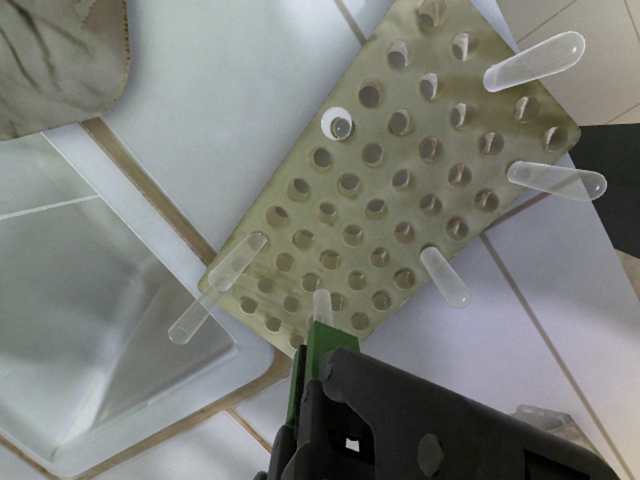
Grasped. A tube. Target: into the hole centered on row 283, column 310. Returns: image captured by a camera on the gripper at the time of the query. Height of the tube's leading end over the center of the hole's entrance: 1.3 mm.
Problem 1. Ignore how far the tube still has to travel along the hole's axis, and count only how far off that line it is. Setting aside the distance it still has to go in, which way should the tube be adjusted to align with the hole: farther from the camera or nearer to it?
Nearer
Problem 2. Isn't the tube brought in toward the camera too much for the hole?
No
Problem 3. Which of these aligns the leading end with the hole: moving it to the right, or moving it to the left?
Left
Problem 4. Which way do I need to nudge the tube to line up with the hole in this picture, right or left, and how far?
Left, 8.4 mm
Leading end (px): (321, 296)
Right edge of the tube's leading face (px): (330, 297)
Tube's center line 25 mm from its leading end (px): (323, 319)
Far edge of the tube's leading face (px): (319, 303)
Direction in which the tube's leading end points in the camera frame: [-0.03, -0.35, 0.94]
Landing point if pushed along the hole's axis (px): (321, 295)
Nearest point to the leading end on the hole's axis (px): (310, 284)
